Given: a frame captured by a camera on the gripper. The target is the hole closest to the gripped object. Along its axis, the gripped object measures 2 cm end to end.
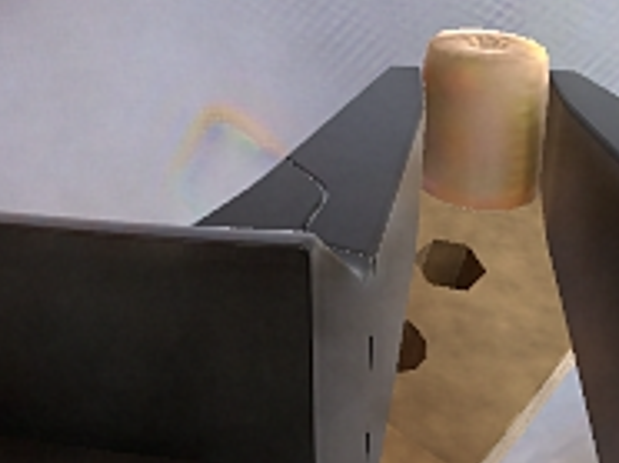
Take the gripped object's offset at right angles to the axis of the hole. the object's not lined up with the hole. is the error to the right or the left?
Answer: to the right
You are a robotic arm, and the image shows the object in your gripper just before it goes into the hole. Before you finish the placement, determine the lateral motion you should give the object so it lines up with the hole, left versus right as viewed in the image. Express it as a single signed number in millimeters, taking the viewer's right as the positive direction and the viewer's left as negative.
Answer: -7.1 mm
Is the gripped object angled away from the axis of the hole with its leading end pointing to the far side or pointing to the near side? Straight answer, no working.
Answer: Near side
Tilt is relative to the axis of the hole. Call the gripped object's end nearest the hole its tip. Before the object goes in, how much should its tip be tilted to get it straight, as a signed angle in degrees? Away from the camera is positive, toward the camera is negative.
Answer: +7°
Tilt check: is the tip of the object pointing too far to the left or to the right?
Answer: right
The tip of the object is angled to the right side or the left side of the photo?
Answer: It is angled to the right side.
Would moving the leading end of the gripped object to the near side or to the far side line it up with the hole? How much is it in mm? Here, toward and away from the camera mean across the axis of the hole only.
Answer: Far side, 1.4 mm
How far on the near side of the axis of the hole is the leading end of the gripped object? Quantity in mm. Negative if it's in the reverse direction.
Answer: 1.4
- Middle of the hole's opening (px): (373, 335)
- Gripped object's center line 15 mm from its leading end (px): (484, 79)
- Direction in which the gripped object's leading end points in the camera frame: [-0.01, 0.93, 0.36]
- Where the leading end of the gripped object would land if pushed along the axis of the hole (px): (415, 356)
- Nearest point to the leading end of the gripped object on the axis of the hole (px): (425, 163)
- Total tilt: 14°
